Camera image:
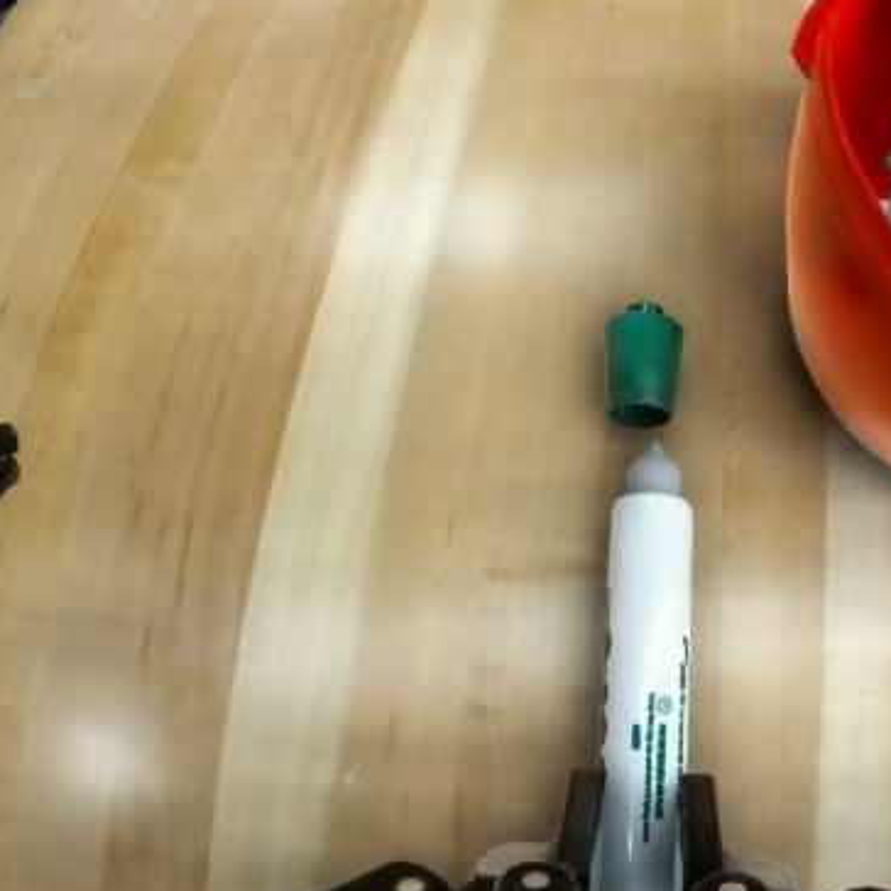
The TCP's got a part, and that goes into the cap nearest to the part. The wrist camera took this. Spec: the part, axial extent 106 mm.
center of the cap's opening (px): [640, 416]
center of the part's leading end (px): [654, 440]
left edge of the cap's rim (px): [609, 414]
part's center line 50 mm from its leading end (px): [646, 664]
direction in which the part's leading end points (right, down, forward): [0.04, -0.90, 0.44]
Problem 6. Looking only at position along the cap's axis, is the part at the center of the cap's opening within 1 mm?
no
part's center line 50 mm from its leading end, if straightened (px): [646, 664]
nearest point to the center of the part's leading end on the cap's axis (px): [639, 439]
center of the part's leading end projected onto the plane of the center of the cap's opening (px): [655, 416]
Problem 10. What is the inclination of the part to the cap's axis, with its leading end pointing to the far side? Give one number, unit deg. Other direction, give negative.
+0.9
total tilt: 0.9°
